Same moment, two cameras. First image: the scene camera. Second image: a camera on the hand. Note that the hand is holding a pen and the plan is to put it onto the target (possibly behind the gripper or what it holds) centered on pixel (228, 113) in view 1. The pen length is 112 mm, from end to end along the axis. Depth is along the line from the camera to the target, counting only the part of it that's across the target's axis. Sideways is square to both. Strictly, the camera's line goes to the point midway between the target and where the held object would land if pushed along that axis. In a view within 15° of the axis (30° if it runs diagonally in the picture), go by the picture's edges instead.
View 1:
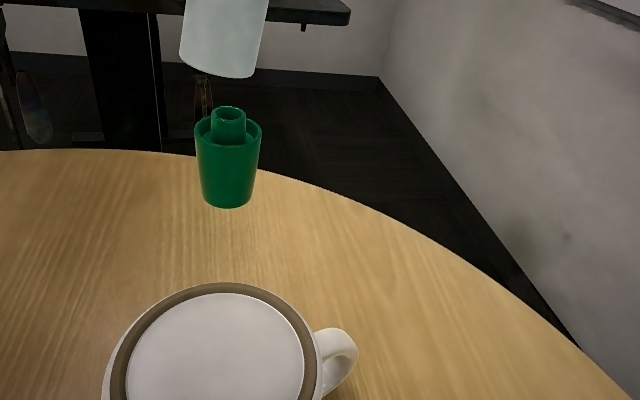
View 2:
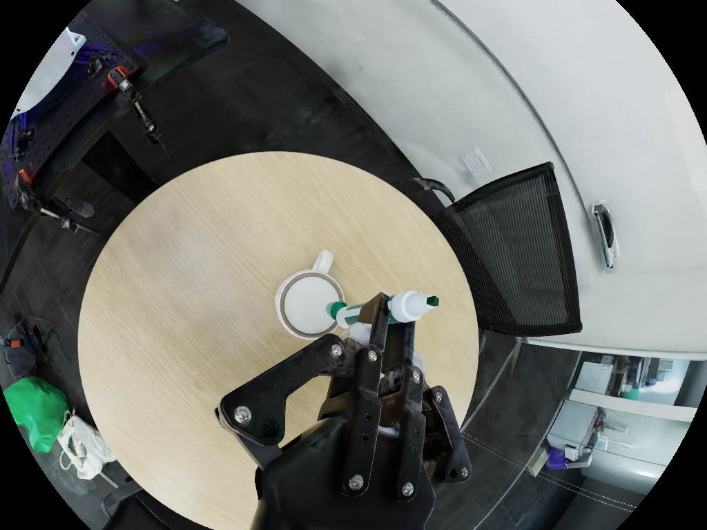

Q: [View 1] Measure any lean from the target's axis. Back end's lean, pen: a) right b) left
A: a
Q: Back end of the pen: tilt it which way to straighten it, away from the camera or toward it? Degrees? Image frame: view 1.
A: Toward the camera, 5°
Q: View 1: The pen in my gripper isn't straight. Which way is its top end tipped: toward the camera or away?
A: Away from the camera.
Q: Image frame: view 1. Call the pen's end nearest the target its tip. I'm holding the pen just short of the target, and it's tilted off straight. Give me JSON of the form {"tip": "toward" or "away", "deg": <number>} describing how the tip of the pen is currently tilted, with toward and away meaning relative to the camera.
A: {"tip": "toward", "deg": 5}
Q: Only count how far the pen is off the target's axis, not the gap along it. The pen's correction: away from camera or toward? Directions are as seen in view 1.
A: Away from the camera.
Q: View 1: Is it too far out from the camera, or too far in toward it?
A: Too far in toward the camera, 1.8 mm.
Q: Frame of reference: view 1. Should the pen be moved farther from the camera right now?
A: Yes
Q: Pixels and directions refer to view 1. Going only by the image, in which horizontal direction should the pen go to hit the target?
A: Rightward
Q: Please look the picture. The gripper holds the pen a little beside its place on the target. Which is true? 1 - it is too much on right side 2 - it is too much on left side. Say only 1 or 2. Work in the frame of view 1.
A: 2
